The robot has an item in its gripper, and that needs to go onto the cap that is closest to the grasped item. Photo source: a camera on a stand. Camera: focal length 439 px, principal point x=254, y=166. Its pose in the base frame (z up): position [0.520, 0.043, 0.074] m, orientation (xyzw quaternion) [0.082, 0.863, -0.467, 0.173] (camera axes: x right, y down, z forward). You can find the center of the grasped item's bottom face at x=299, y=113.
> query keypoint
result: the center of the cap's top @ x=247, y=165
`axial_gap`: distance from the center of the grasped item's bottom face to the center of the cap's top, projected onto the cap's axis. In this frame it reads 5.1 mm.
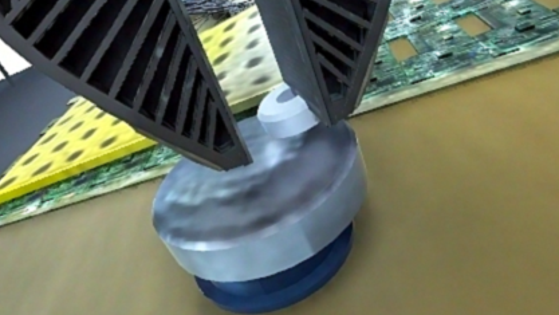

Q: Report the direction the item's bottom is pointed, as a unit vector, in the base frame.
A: [-0.11, 0.00, -0.99]

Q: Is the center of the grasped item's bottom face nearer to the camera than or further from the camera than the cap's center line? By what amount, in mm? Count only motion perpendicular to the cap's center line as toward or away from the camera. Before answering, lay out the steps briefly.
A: Bottom at x=299, y=113, cap at x=247, y=165
Gap along the axis ≈ 5.1 mm
Pushed straight on, it lands at x=307, y=133
Its miss has a component of 4.6 px further from the camera
Scale that way ≈ 2.31 px/mm
Offset = 4.6 / 2.31 = 2.0 mm
Answer: further, 2.0 mm

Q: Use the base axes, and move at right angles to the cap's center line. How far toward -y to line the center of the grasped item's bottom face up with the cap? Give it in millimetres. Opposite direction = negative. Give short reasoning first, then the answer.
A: Move to the right ≈ -14.4 mm, along [-0.98, -0.18, 0.00]
Move further from the camera ≈ -2.0 mm, along [0.18, -0.98, 0.00]
y: -14.4 × -0.18 + -2.0 × -0.98 = 4.6 mm
Answer: -4.6

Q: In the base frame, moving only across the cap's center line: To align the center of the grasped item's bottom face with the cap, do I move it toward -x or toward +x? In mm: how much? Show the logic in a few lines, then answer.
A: Move to the right ≈ -14.4 mm, along [-0.98, -0.18, 0.00]
Move further from the camera ≈ -2.0 mm, along [0.18, -0.98, 0.00]
x: -14.4 × -0.98 + -2.0 × 0.18 = 13.8 mm
Answer: +x, 13.8 mm

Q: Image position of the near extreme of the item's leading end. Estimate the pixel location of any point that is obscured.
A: x=309, y=128

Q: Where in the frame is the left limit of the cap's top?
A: x=148, y=208

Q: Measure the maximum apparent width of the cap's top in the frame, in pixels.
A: 223 px

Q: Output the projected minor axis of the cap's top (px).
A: 113 px

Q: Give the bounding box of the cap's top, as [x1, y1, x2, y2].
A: [149, 105, 355, 246]

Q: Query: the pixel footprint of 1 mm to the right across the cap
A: 4.7

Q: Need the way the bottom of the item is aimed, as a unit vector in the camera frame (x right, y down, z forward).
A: [0.47, 0.74, 0.47]

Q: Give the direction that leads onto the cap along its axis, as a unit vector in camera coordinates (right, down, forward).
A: [0.38, 0.78, 0.50]
